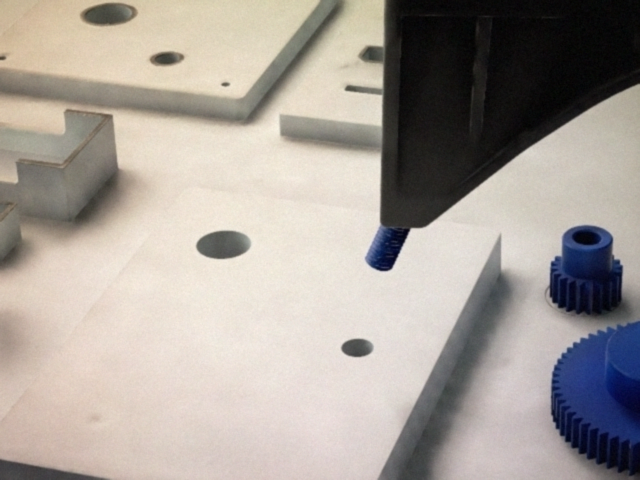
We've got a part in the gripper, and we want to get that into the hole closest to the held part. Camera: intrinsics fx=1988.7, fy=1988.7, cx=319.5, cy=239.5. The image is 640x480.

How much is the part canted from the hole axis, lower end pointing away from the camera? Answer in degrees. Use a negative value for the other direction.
+2
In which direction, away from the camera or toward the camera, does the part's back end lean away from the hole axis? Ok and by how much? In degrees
toward, 2°
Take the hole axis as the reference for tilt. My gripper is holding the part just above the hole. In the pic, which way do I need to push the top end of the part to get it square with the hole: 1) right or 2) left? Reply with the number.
2
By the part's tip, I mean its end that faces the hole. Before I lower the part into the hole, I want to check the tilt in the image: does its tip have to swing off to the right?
Yes
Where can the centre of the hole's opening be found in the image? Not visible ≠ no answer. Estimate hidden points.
(357, 347)
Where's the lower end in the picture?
(378, 263)
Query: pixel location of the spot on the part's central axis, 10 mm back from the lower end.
(392, 234)
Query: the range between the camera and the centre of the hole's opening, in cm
56.2 cm
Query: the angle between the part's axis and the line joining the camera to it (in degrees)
59°
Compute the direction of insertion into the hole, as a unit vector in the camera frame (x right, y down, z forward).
[0.04, 0.86, 0.52]
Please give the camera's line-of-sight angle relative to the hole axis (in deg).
56°
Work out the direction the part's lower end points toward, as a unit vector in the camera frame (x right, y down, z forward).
[-0.35, 0.78, 0.52]
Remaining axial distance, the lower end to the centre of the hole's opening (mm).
28.2 mm
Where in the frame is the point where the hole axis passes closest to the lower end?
(354, 262)
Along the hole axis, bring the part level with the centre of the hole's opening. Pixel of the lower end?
(380, 348)
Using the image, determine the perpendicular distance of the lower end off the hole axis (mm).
6.6 mm
